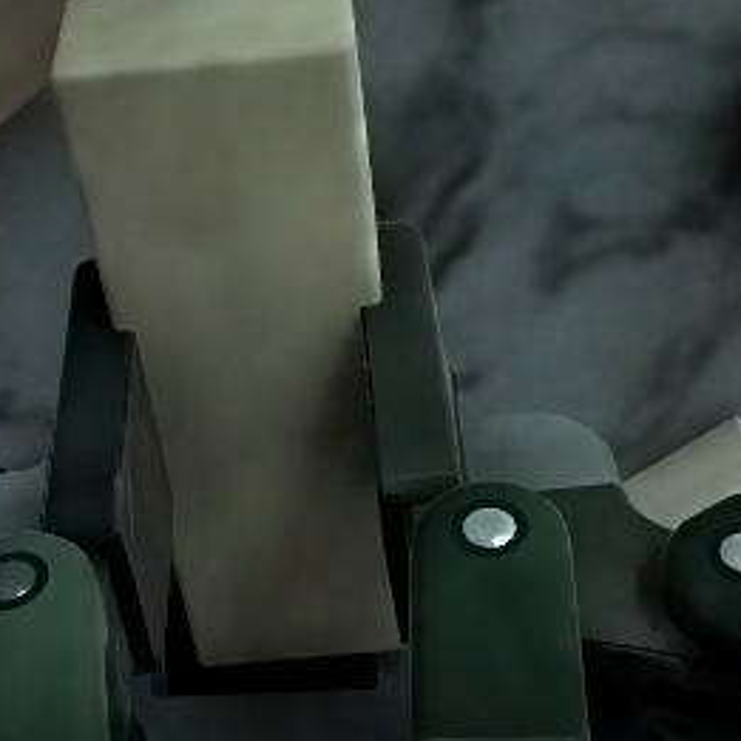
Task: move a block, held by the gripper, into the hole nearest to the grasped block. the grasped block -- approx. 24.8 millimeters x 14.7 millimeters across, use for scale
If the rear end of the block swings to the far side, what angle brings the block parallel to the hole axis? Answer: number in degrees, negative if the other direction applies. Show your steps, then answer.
If it were straight, the block would be seen about 41° from end-on
It's seen about 41° from end-on
Its rear end leans 41 - 41 = 0°
Answer: 0

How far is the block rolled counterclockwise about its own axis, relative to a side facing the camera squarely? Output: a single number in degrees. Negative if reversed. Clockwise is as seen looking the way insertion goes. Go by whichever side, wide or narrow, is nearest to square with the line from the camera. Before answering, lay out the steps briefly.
Across its leading end, its midline runs from [202, 620] to [416, 600]
Square to the camera, that would run from [202, 630] to [414, 591]
So it's rolled about 7° clockwise
Answer: -7

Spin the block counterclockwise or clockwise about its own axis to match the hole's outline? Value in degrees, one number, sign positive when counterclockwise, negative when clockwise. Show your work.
Across its leading end, its midline runs from [202, 620] to [416, 600]
Matched to the hole, that would run from [202, 621] to [416, 599]
So it's rolled about 1° clockwise
Answer: 1

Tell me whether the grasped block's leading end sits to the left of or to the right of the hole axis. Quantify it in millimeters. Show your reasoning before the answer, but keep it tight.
Leading end at [308, 610], hole at [264, 639]
Gap along the axis ≈ 4.1 mm
Pushed straight in, it lands at [309, 634]
Its miss has a component of 45.1 px right
Scale that way ≈ 8.59 px/mm
Offset = 45.1 / 8.59 = 5.3 mm
Answer: 5.3 mm right

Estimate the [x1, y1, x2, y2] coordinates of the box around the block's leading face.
[199, 553, 420, 671]

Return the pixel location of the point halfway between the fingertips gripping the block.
[260, 312]

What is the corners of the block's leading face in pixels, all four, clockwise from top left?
[204, 572], [411, 553], [420, 651], [199, 671]

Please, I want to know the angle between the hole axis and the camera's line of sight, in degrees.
40

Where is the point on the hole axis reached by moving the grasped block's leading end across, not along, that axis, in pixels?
[263, 615]
